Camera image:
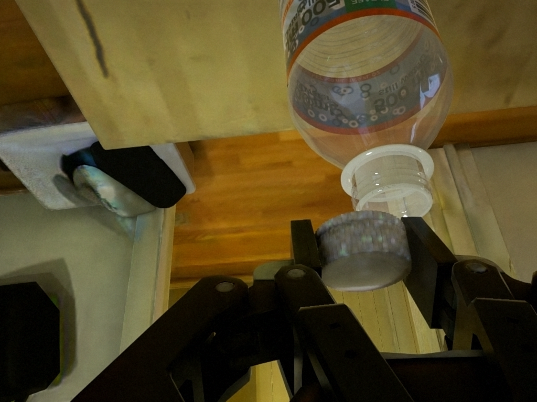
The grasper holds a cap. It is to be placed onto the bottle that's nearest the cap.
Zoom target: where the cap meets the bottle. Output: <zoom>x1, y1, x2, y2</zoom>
<zoom>220, 110, 440, 330</zoom>
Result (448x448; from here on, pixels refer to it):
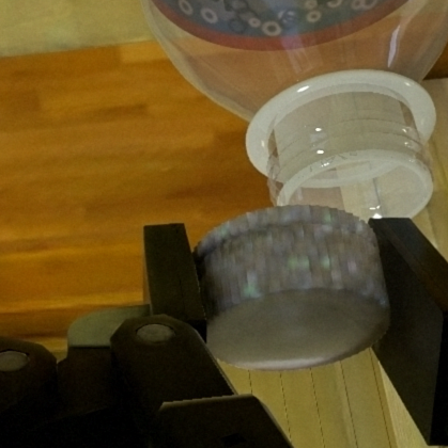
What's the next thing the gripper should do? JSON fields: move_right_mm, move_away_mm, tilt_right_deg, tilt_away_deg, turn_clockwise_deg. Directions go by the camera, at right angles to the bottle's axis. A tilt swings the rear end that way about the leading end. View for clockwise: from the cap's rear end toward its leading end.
{"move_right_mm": 13.1, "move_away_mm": -2.0, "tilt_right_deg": 0, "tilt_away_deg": 0, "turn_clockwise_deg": 0}
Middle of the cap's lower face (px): (282, 253)
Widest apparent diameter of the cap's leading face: 187 px
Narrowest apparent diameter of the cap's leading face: 92 px
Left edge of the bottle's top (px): (278, 215)
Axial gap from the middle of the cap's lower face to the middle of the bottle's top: 6.2 mm
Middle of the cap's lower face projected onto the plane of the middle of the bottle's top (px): (276, 221)
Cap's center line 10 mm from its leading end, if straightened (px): (290, 307)
